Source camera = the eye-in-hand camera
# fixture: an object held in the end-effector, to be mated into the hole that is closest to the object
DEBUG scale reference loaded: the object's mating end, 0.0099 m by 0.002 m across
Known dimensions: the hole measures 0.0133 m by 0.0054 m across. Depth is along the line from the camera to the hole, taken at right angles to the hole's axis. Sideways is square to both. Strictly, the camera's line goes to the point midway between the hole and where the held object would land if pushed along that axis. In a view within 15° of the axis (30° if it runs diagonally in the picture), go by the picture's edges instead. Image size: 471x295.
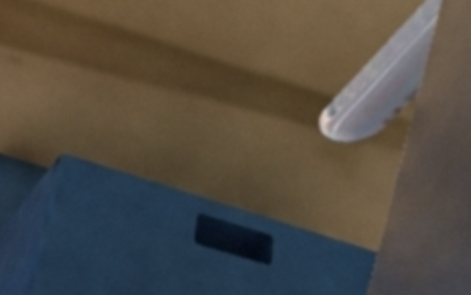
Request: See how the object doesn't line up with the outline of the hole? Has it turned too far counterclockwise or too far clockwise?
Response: counterclockwise
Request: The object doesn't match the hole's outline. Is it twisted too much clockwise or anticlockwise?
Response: anticlockwise
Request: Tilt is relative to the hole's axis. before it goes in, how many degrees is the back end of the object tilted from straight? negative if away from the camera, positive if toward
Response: +6°
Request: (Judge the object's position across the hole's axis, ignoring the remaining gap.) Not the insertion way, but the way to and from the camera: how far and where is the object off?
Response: 6.1 mm too far from the camera
